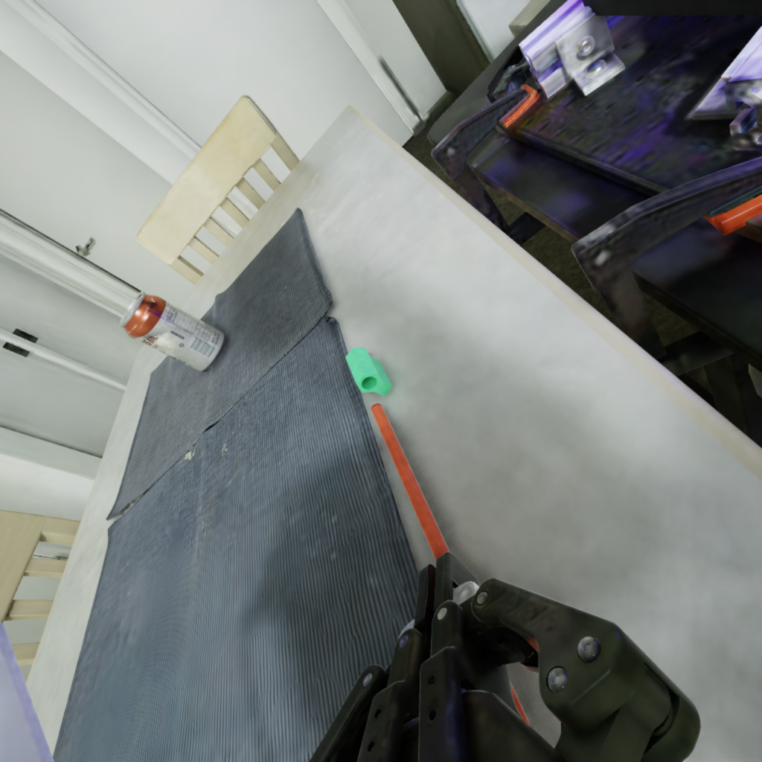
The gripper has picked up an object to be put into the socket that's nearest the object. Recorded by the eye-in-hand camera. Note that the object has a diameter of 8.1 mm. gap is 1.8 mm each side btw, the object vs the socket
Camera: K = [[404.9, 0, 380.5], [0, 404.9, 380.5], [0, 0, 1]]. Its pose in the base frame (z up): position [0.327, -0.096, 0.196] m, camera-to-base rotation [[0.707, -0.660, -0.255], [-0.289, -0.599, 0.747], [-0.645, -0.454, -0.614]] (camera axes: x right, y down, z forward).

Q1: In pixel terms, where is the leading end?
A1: [376, 407]
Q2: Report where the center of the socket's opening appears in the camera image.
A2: [369, 383]
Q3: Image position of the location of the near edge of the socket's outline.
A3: [366, 377]
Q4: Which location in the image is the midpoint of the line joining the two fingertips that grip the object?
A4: [448, 574]
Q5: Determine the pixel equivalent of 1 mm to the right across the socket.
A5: 1.4
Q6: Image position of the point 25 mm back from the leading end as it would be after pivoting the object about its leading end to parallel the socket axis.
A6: [387, 432]
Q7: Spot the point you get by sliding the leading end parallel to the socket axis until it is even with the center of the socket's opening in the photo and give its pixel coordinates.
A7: [368, 389]
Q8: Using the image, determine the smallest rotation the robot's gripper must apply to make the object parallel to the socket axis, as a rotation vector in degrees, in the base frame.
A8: [0, 0, 0]
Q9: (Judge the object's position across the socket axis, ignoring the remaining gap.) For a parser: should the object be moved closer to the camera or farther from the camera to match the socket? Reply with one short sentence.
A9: It should be moved closer to the camera.
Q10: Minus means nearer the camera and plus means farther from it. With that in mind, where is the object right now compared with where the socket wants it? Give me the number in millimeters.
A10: +5.4 mm
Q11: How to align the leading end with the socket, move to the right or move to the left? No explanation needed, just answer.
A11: right
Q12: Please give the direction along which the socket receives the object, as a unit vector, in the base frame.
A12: [0.00, 1.00, 0.00]
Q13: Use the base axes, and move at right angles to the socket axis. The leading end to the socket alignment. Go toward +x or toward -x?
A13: +x
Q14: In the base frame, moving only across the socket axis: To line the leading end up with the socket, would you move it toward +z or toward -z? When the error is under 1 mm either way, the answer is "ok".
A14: +z
